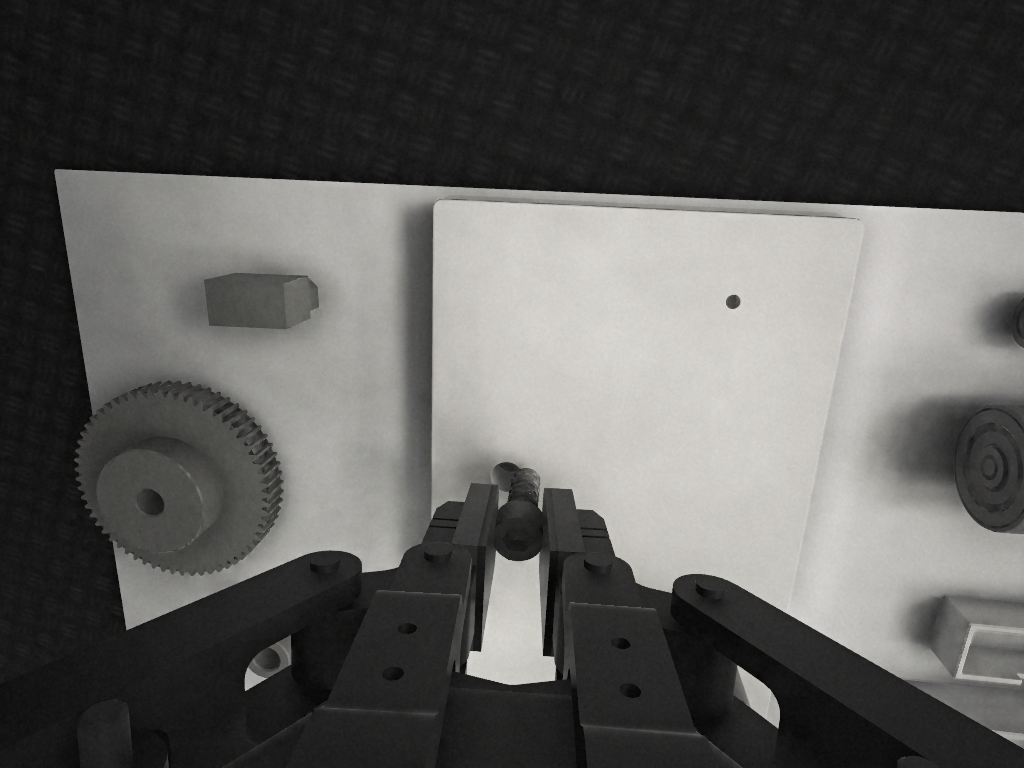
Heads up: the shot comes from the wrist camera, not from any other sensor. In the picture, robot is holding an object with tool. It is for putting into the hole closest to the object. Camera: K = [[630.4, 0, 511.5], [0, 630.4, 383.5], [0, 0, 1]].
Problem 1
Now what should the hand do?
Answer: Swing the object's back end 5 degrees toward the viewer, pivoting on its leading end. Shift the object 5 mm to the left and 2 mm away from the viewer. Then guide it straight in.
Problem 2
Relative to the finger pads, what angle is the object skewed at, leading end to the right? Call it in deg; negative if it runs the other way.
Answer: 3
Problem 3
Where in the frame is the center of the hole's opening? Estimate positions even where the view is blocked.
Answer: [506, 477]
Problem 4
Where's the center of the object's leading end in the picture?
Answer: [526, 480]
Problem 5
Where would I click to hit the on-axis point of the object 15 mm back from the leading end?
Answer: [521, 510]
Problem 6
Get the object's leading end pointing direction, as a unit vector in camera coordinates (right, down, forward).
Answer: [0.09, -0.36, 0.93]
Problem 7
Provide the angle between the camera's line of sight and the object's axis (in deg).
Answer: 30
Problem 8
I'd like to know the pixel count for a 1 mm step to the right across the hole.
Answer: 3.5
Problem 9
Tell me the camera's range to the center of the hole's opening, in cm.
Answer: 18.0 cm
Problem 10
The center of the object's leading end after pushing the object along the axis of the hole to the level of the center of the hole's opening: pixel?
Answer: [527, 474]
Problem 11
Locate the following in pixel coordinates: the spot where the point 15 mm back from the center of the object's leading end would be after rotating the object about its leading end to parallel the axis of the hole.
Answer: [521, 505]
